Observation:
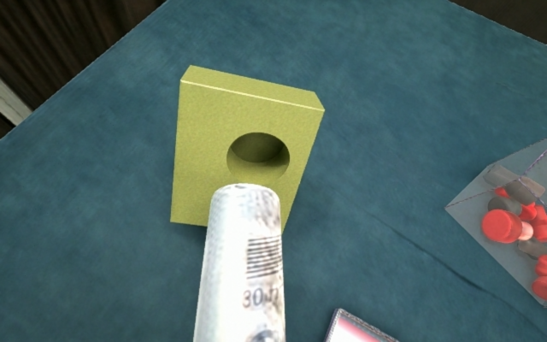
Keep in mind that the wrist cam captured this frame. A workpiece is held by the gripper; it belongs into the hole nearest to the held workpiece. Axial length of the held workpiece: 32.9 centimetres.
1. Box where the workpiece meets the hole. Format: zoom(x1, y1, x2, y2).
zoom(90, 60, 370, 340)
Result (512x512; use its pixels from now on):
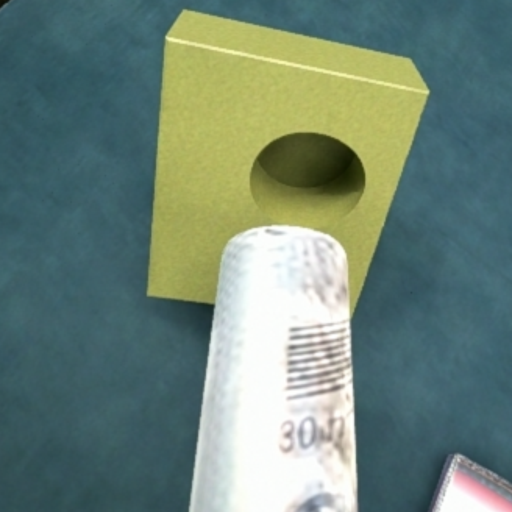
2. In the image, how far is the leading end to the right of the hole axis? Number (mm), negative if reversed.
-7.4
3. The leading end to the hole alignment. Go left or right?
Right
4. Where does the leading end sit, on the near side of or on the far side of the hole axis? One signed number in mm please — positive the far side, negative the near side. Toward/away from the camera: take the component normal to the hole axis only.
+5.7
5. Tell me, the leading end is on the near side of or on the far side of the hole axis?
Far side
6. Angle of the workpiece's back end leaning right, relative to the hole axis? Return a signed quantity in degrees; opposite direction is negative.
-3
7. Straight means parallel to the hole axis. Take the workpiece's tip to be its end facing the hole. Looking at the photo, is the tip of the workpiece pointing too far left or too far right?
It's pointing too far right.
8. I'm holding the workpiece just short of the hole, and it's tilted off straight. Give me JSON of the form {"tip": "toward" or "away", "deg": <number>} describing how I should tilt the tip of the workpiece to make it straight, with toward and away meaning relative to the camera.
{"tip": "away", "deg": 25}
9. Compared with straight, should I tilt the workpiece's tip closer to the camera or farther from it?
Farther from the camera.
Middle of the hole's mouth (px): x=307, y=183
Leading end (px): x=285, y=252
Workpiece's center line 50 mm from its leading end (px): x=277, y=441
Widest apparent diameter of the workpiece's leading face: 121 px
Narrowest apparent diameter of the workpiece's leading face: 54 px
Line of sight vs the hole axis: 31°
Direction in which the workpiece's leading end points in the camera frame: [-0.01, -0.85, 0.53]
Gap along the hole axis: 29.1 mm
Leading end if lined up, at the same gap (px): x=310, y=235
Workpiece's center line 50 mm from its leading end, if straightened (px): x=283, y=400
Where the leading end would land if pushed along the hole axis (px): x=285, y=198
